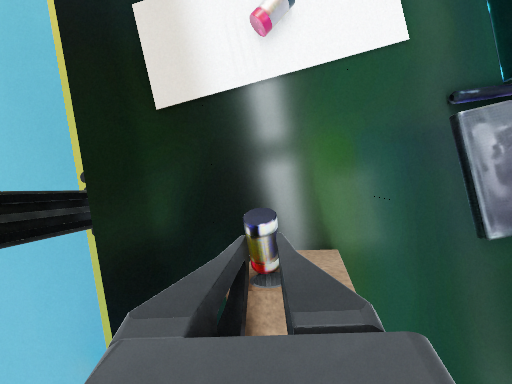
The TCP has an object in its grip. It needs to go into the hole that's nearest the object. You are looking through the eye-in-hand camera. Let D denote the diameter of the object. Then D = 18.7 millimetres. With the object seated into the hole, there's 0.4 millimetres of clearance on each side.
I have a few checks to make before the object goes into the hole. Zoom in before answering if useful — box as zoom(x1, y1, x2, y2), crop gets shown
zoom(220, 180, 330, 290)
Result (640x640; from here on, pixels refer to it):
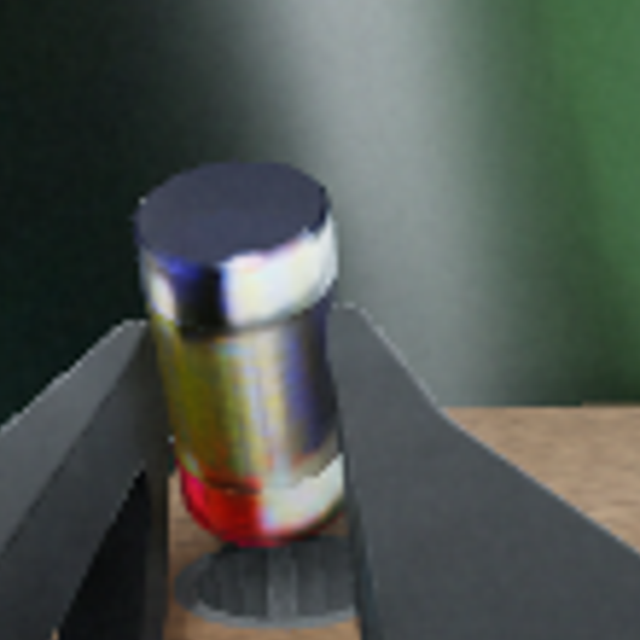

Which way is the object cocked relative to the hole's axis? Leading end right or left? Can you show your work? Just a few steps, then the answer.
Leading end at [270, 481]
30 mm back along its center line: [234, 241]
If it were straight, that would be at [245, 197]
The difference has a component of 13.4 px left
At about 10.0 px/mm, that's 13.4 / 10.0 = 1.3 mm
Its tail end leans asin(1.3 / 30) = 2° that way, so its leading end points right
Answer: right

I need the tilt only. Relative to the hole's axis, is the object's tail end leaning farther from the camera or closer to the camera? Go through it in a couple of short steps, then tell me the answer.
If it were straight, the object would be seen about 72° from end-on
It's seen about 47° from end-on
Its tail end leans 72 - 47 = 25° closer to the camera, so its leading end points farther from the camera
Answer: closer

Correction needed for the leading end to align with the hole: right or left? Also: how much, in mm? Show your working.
Leading end at [270, 481], hole at [290, 578]
Gap along the axis ≈ 7.9 mm
Pushed straight in, it lands at [276, 557]
Its miss has a component of 12.5 px left
Scale that way ≈ 9.73 px/mm
Offset = 12.5 / 9.73 = 1.3 mm
Answer: 1.3 mm right

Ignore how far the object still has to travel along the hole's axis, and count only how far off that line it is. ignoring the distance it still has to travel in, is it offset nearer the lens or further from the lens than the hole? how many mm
further from the lens, 5.9 mm

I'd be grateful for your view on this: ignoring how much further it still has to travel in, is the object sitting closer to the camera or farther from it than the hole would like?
farther

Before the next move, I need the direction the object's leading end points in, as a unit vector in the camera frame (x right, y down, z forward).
[0.13, 0.90, 0.43]
